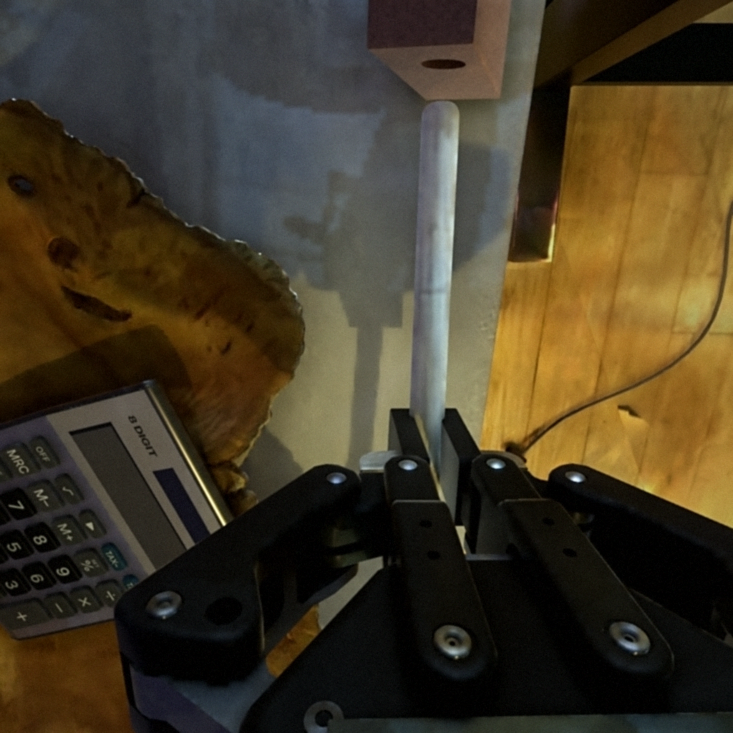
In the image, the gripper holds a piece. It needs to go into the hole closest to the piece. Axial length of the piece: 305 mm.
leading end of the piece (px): (441, 102)
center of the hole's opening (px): (443, 64)
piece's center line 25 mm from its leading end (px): (437, 189)
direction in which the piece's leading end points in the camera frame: [0.02, -0.99, -0.15]
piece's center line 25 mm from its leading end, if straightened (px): (433, 191)
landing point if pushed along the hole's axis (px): (444, 62)
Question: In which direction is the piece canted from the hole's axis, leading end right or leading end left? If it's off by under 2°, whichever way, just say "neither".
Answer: left
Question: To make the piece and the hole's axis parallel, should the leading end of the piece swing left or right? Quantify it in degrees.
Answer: right, 3°
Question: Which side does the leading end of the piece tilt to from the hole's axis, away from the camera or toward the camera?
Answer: away
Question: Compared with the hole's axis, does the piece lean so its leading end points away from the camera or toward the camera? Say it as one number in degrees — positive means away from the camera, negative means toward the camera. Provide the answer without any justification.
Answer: +9
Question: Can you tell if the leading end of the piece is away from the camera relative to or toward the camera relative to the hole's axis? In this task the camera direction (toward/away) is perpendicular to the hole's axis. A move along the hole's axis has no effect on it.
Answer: toward
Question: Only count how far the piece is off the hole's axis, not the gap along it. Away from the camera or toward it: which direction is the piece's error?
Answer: Toward the camera.
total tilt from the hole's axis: 10°
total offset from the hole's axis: 2.3 mm
